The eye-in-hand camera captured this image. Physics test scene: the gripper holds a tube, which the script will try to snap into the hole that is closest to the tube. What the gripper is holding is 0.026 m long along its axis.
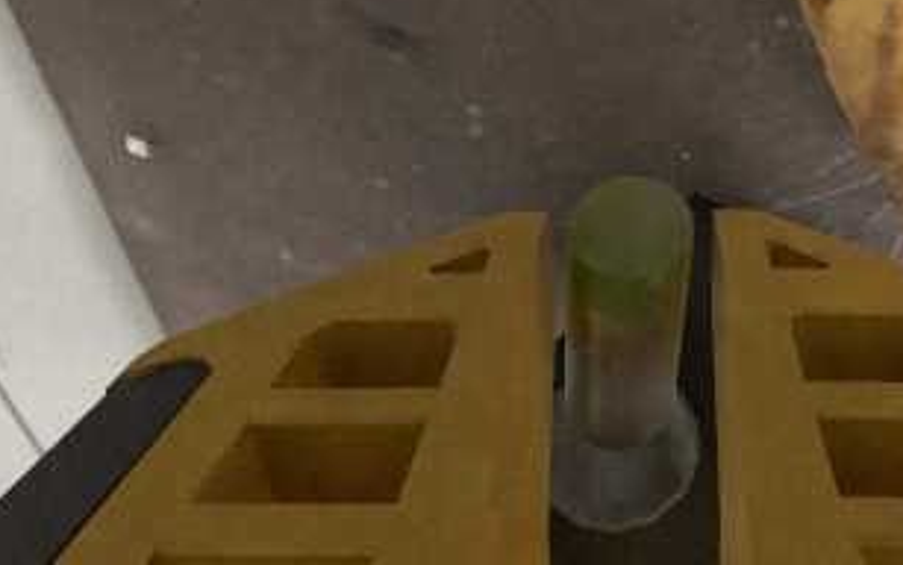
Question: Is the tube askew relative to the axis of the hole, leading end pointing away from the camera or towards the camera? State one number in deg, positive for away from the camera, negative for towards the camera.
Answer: 0

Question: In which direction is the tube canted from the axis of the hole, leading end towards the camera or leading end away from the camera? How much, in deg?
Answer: 0 deg

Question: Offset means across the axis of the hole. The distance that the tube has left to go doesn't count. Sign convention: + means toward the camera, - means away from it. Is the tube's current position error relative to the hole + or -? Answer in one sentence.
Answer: The error is -.

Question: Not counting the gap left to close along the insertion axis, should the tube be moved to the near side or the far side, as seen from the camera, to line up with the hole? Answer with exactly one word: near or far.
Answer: near

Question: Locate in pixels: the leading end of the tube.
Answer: (619, 396)

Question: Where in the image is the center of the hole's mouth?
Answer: (615, 441)

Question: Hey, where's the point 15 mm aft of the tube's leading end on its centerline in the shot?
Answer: (624, 306)

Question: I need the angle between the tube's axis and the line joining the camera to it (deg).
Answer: 32

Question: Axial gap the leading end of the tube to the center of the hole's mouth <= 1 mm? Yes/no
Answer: No

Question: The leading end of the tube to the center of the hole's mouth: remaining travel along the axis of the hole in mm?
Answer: 2.8 mm

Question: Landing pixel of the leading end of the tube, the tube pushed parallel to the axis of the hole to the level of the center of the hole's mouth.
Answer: (618, 411)

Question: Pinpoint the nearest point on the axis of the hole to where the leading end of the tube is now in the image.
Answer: (616, 426)
